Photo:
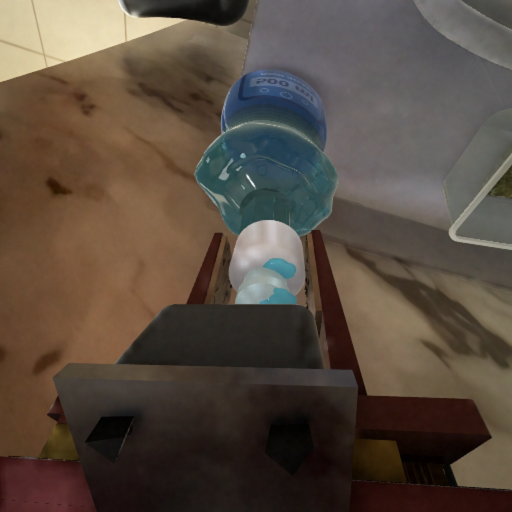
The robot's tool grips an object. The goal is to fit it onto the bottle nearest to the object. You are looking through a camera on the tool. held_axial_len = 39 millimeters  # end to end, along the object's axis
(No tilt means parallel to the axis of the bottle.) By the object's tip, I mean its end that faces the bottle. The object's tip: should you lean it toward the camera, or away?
toward
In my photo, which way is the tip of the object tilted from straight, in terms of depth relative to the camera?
Away from the camera
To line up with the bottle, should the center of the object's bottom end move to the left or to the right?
left
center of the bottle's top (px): x=264, y=240
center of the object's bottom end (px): x=268, y=251
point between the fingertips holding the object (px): x=267, y=254
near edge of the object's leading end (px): x=271, y=220
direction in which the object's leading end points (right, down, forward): [0.08, -0.51, 0.86]
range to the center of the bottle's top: 13.1 cm
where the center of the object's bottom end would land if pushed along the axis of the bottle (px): x=269, y=240
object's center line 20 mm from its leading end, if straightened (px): x=266, y=284
